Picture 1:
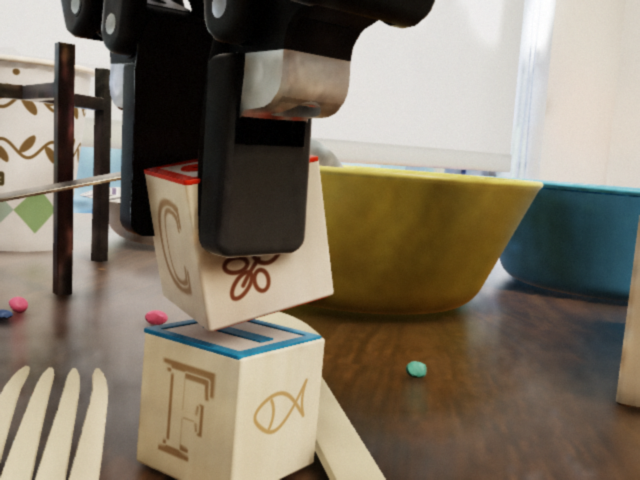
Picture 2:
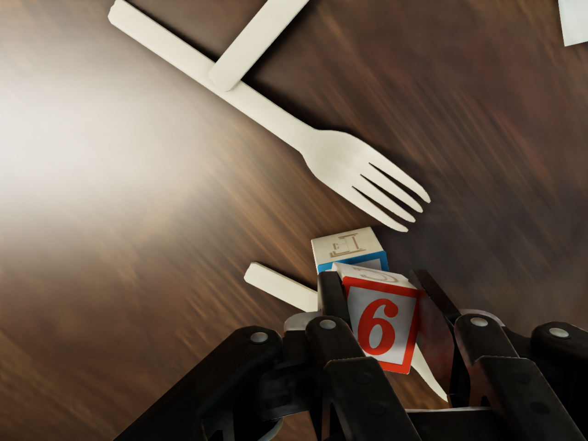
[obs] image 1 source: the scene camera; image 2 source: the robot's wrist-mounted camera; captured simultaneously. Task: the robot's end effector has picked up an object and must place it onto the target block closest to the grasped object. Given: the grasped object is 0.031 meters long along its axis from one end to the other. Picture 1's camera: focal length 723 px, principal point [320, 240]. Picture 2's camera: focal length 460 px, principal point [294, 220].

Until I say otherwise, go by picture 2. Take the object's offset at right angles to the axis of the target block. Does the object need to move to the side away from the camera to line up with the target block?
No
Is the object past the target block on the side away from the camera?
Yes
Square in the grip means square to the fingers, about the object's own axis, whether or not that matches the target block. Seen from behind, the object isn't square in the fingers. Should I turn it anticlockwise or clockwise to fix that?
anticlockwise
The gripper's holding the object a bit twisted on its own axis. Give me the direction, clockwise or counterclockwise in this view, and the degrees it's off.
Clockwise, 11°
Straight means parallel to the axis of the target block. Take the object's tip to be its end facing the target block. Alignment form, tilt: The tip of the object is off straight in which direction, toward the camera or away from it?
The tip is off straight by 13° away from the camera.
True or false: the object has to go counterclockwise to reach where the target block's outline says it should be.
True.
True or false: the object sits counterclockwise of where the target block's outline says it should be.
False.
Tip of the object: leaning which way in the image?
Left
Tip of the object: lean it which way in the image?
Right
